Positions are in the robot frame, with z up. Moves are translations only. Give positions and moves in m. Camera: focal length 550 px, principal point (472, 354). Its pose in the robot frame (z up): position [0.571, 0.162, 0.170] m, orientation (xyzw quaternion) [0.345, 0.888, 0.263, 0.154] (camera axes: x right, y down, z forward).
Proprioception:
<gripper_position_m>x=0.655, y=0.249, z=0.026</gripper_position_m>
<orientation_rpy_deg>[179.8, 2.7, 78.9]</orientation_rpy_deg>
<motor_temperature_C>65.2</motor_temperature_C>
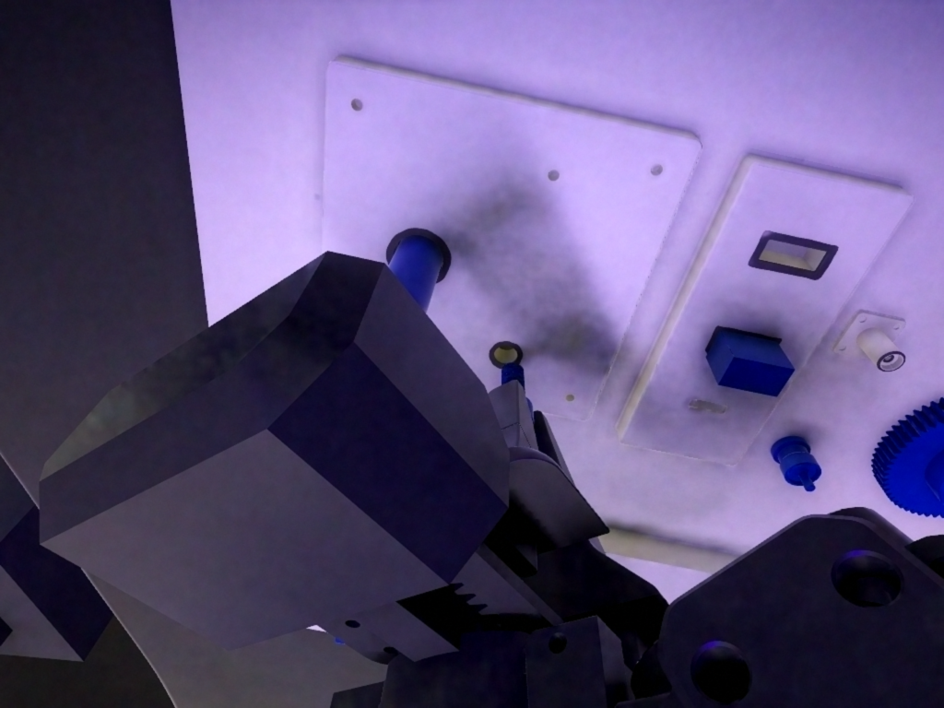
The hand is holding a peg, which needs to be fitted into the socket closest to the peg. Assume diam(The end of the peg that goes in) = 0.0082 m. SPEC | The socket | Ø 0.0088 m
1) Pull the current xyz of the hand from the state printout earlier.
x=0.655, y=0.249, z=0.026
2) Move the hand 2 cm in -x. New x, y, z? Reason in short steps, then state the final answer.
Now at x=0.655, y=0.249, z=0.026
Move by x=-0.020, y=0.000, z=0.000
x: 0.655 - 0.020 = 0.635
y: 0.249 + 0.000 = 0.249
z: 0.026 + 0.000 = 0.026
Answer: x=0.635, y=0.249, z=0.026
